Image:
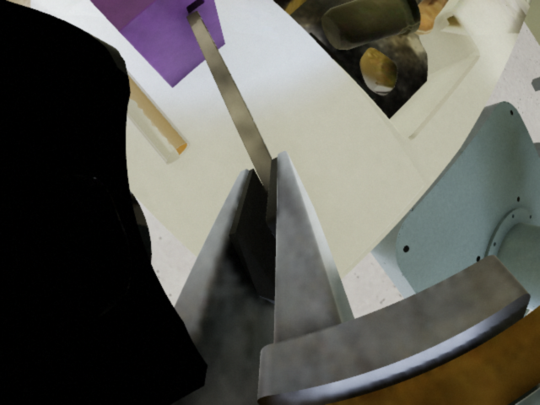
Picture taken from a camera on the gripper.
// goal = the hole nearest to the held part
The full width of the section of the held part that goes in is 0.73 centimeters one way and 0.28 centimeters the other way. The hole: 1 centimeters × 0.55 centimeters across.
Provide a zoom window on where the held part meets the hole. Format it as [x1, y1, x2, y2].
[150, 0, 250, 100]
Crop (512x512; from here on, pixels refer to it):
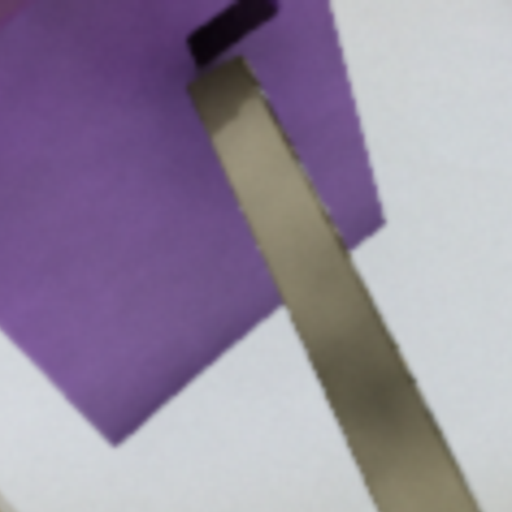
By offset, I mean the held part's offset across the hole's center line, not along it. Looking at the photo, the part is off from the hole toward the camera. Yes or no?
No
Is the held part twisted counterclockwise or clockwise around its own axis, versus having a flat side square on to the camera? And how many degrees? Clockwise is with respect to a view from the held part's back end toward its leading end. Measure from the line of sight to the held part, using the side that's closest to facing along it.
Counterclockwise, 9.5°
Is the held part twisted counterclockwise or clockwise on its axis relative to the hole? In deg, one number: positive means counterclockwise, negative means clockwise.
12.0
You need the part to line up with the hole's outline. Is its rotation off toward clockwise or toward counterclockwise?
It's off toward counterclockwise.
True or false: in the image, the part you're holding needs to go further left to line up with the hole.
False
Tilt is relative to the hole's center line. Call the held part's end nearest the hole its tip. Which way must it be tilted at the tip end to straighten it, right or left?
left
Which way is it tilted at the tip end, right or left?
right
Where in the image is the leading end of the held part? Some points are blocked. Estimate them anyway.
(217, 74)
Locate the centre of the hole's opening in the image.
(234, 23)
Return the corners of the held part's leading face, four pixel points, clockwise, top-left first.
(183, 85), (239, 52), (250, 65), (195, 97)
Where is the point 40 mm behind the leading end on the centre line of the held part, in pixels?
(375, 400)
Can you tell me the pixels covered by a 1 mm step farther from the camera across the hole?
6.0
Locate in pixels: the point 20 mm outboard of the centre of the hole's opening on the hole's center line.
(365, 132)
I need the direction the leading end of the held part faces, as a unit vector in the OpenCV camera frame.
[-0.42, -0.90, -0.11]
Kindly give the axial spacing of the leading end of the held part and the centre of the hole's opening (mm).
2.2 mm
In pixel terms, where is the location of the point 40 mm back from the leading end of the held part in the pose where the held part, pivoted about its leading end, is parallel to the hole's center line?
(494, 322)
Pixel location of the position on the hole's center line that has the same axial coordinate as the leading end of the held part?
(247, 34)
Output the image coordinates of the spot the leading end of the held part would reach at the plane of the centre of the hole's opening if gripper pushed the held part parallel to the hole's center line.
(204, 63)
